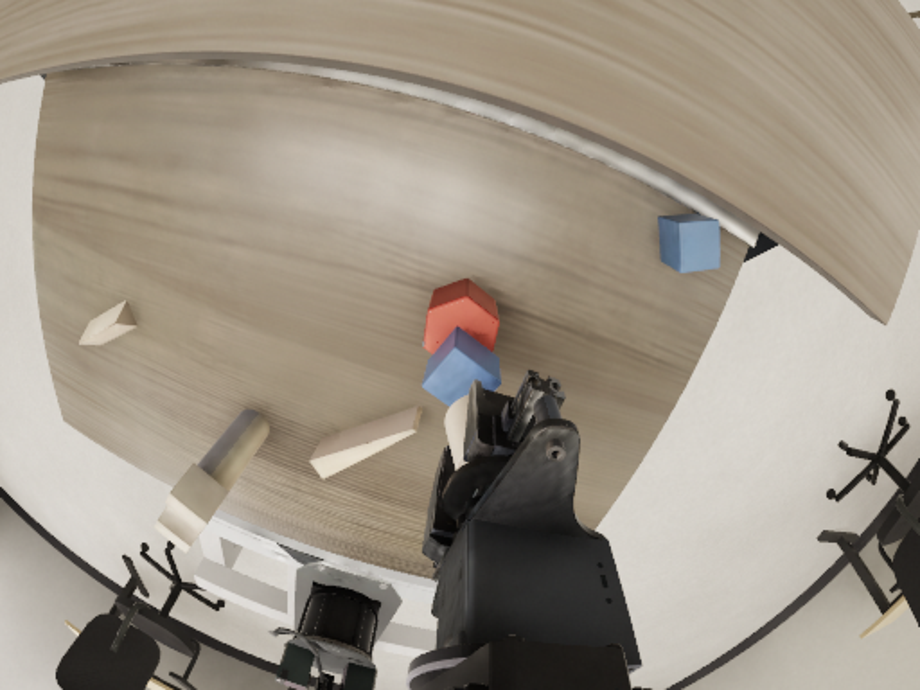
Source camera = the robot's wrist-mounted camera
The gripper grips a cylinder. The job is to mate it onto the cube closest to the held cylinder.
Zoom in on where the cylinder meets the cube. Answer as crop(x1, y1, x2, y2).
crop(380, 320, 590, 530)
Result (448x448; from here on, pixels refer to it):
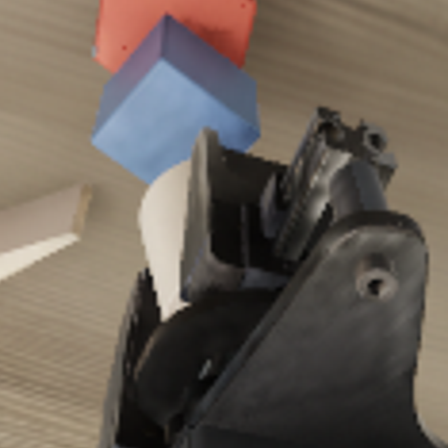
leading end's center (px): (209, 212)
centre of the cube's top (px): (175, 140)
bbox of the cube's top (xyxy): [85, 57, 267, 214]
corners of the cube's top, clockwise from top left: (161, 57), (267, 137), (188, 214), (85, 143)
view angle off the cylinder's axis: 42°
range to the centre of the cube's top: 19.3 cm
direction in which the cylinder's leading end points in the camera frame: [-0.19, -0.48, 0.86]
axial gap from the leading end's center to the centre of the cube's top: 24.4 mm
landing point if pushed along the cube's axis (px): (209, 151)

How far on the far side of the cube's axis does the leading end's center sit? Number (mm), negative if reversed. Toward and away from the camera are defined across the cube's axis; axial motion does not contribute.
+2.8

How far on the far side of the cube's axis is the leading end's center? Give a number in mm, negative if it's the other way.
+2.8

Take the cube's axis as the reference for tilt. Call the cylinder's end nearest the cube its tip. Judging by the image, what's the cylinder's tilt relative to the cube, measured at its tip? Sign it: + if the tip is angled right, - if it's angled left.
-13°

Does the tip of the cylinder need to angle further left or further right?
Further right
